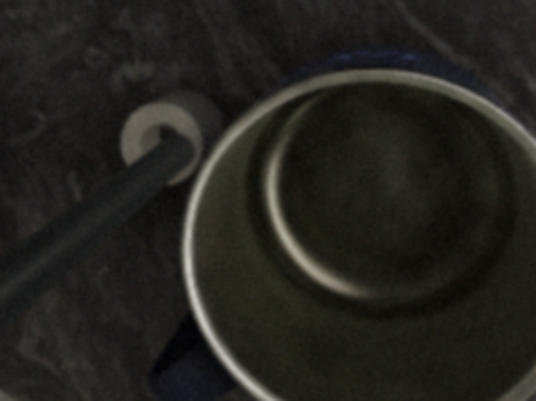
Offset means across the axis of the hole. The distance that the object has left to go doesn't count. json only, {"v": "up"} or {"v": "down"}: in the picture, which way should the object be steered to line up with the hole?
{"v": "up"}

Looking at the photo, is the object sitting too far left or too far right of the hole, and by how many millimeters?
Too far right, 5.9 mm

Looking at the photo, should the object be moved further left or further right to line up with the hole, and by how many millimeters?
Further left, 5.9 mm
